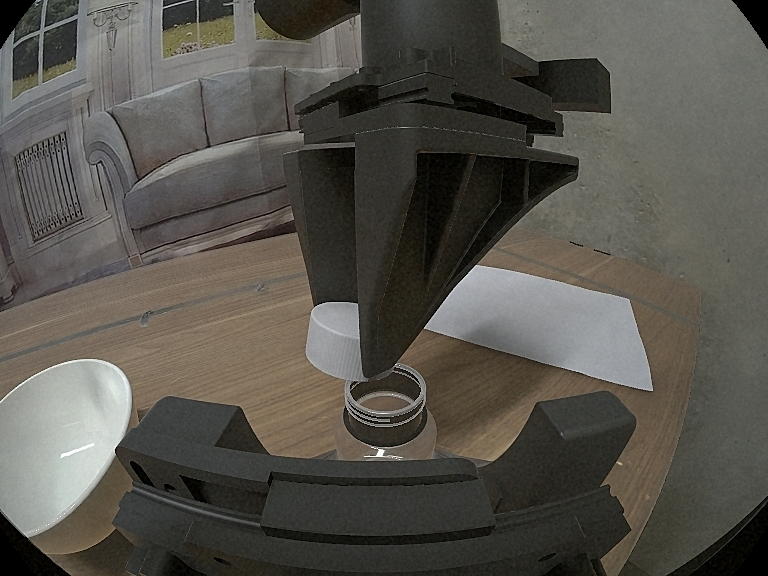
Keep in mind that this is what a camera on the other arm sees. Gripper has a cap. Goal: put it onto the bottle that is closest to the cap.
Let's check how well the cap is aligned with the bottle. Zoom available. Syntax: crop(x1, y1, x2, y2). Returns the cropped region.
crop(260, 270, 480, 490)
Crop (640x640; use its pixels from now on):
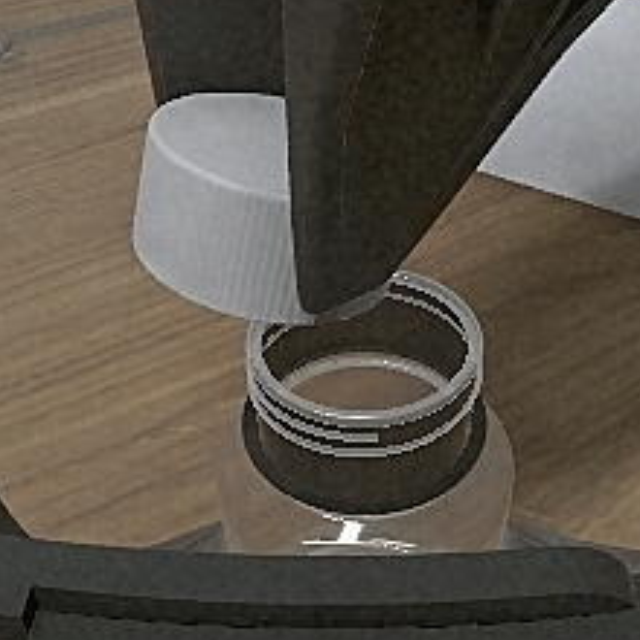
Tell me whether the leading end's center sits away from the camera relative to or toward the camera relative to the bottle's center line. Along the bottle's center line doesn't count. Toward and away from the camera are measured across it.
away
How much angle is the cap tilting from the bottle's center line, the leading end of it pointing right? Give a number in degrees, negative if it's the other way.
-13
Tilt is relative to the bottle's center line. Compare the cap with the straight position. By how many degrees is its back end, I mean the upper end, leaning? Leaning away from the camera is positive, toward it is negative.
+8°
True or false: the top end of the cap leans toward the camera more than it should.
False
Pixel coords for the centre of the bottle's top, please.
[364, 334]
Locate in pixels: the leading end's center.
[260, 259]
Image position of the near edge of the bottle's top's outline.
[375, 420]
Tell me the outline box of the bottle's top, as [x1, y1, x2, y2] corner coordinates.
[245, 263, 483, 420]
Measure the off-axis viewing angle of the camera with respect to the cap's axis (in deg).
61 deg
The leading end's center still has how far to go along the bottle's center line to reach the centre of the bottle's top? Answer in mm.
7.1 mm
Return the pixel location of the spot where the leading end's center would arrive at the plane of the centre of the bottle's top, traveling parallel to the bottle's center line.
[264, 298]
